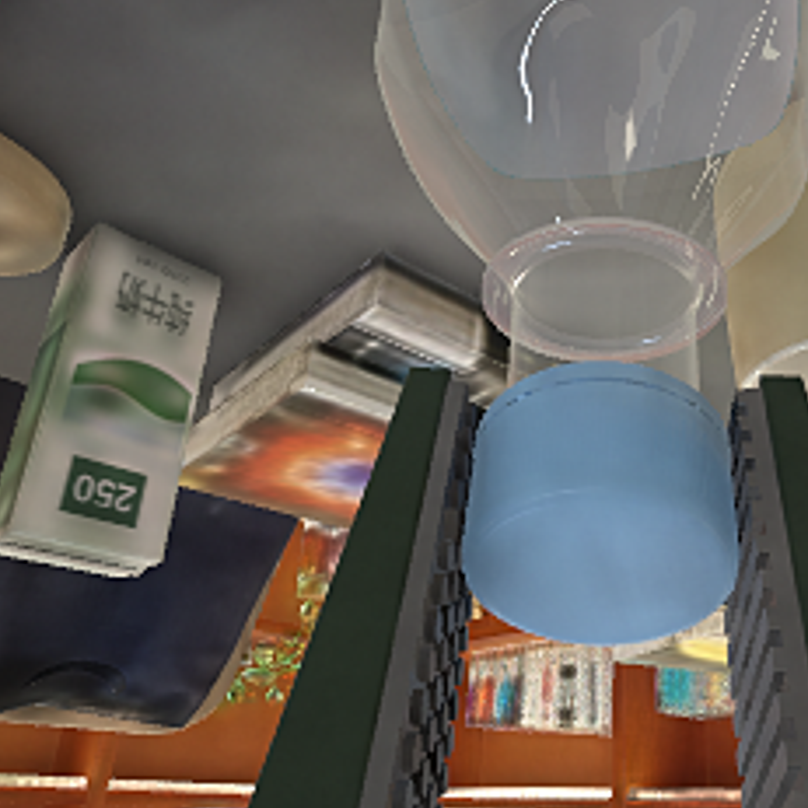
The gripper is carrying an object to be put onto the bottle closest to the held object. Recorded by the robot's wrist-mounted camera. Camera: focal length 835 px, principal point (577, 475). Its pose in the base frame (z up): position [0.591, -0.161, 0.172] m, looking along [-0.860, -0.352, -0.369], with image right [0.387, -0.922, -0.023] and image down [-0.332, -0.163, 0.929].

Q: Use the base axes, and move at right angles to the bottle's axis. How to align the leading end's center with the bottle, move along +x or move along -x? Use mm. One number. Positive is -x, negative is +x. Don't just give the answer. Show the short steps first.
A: Move right ≈ 0.0 mm, along [0.41, -0.91, 0.00]
Move to the far side ≈ 2.1 mm, along [-0.91, -0.41, 0.00]
x: 0.0 × 0.41 + 2.1 × -0.91 = -1.9 mm
Answer: 1.9
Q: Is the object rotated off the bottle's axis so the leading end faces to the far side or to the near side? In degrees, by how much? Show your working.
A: If it were straight, the object would be seen about 67° from end-on
It's seen about 48° from end-on
Its tail end leans 67 - 48 = 19° to the near side, so its leading end points to the far side
Answer: 19° to the far side
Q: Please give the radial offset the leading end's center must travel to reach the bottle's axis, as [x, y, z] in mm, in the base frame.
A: [-1.9, -0.9, 0.0]
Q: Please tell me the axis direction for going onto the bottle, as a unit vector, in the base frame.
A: [0.00, 0.00, -1.00]
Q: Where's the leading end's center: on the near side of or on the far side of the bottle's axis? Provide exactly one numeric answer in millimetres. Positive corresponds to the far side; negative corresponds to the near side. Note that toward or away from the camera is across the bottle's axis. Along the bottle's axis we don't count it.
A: -2.1
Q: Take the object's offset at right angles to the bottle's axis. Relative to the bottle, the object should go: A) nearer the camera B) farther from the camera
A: B
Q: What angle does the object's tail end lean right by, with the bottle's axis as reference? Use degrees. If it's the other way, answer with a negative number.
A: 0
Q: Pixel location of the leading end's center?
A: (601, 454)
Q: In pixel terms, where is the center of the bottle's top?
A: (604, 305)
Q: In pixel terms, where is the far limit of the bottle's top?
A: (603, 365)
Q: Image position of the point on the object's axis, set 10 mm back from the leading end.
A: (600, 517)
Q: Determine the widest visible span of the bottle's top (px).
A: 246
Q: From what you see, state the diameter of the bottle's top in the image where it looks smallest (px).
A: 139
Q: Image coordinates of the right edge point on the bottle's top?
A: (727, 305)
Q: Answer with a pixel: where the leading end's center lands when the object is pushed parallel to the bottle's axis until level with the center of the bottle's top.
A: (603, 296)
